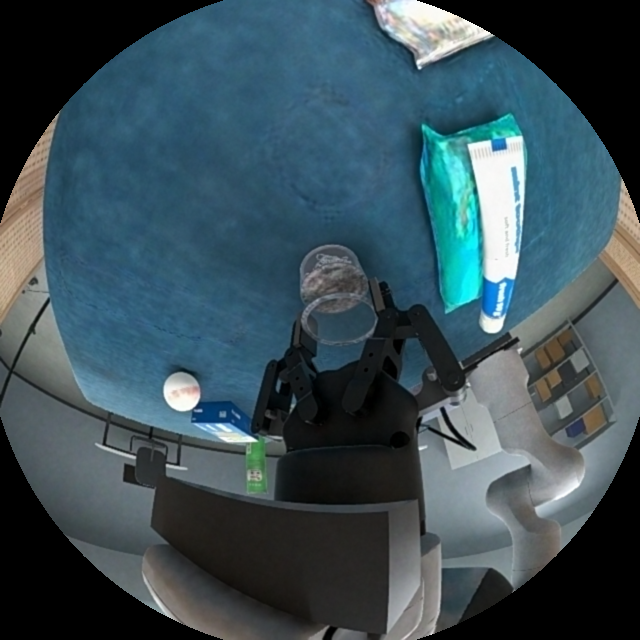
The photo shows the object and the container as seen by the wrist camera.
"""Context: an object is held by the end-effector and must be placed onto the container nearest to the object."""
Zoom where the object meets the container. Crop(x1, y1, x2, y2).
crop(240, 220, 390, 370)
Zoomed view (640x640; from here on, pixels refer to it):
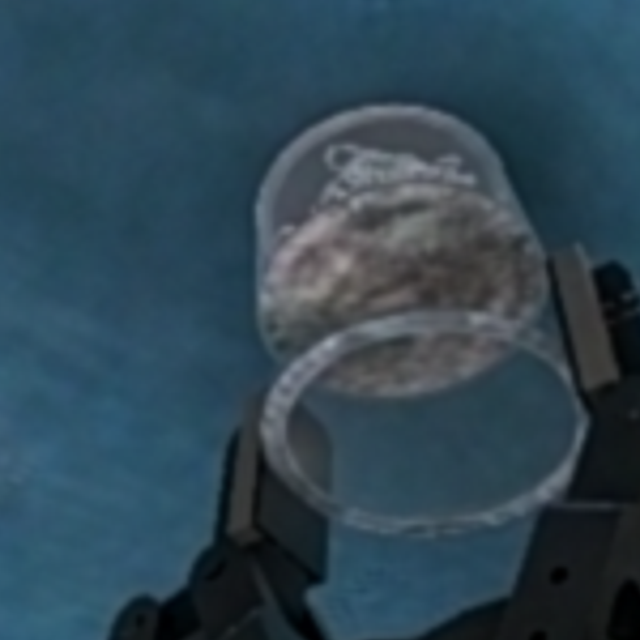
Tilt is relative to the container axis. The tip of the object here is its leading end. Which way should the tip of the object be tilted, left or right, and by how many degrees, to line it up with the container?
Left, 6 degrees
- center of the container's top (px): [404, 300]
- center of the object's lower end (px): [431, 413]
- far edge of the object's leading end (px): [451, 508]
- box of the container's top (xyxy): [257, 180, 546, 399]
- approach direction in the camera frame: [-0.11, -0.76, 0.64]
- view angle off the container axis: 43°
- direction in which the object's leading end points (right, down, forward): [0.00, -0.76, 0.65]
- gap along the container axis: 27.4 mm
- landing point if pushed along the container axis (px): [407, 310]
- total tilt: 6°
